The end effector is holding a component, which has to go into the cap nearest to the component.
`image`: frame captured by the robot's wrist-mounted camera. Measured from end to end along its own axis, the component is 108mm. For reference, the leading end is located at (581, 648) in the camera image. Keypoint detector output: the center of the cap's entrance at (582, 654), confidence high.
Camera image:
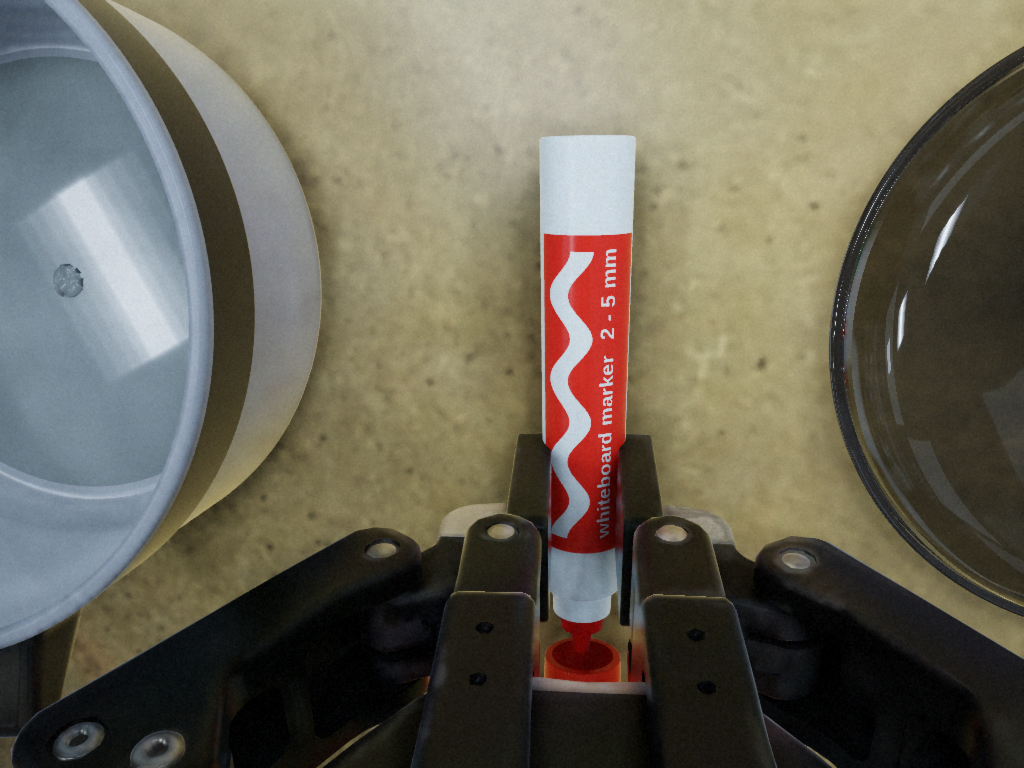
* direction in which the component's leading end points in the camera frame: [0.01, 0.97, 0.25]

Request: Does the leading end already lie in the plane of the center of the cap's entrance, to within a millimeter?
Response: yes
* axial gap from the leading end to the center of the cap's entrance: 1 mm
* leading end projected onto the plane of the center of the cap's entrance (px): (581, 650)
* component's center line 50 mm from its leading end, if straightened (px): (584, 427)

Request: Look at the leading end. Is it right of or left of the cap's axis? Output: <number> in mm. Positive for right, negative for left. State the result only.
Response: 0

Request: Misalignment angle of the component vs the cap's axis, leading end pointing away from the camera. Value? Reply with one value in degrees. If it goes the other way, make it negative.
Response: 4

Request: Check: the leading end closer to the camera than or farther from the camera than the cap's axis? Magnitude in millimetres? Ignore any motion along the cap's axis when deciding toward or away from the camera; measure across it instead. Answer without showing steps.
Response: farther, 2 mm

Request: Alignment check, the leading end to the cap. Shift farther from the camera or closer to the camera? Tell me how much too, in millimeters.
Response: closer, 2 mm
